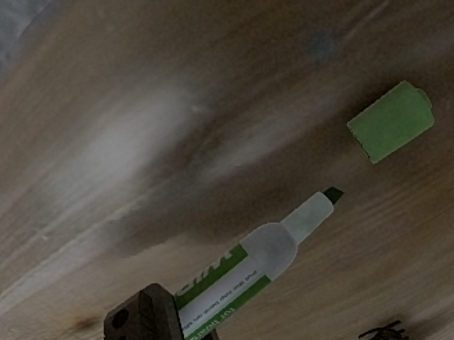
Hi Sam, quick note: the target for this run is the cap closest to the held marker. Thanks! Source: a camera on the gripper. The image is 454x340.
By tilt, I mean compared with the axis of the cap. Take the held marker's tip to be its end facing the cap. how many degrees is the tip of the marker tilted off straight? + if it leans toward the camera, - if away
-20°

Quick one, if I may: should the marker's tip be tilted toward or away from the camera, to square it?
Toward

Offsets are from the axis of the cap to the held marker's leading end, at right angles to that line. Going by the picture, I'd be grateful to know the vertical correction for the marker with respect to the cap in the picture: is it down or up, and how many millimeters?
Up, 8.8 mm

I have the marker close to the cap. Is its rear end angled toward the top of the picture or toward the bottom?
Bottom

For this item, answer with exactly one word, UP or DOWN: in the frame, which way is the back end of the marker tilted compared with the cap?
DOWN

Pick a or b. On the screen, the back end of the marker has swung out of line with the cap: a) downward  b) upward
a
